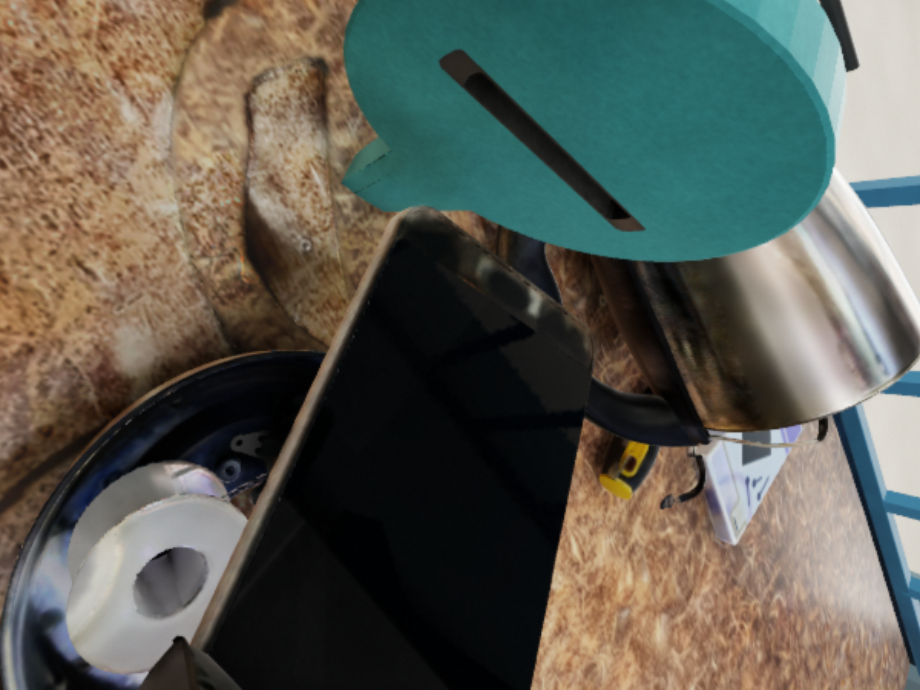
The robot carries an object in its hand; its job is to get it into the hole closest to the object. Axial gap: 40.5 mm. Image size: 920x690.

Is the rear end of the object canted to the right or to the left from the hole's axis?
Right
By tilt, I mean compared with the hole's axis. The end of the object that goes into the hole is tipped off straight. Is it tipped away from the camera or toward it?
away
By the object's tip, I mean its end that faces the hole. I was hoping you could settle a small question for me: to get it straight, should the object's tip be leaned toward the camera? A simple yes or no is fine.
Yes
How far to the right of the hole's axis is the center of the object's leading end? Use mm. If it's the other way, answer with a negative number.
0.0
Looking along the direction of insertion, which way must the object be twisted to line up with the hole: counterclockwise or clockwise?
clockwise
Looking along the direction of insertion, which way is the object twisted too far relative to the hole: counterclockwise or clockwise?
counterclockwise
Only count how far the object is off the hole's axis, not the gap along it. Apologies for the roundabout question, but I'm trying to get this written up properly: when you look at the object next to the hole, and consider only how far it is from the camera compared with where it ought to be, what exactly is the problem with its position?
It's too close to the camera
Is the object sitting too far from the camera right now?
No
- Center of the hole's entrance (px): (554, 156)
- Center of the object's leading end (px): (509, 273)
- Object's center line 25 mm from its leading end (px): (482, 362)
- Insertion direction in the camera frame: [0.37, -0.88, 0.31]
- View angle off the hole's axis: 59 degrees
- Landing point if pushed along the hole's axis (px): (557, 147)
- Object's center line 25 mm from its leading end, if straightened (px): (475, 364)
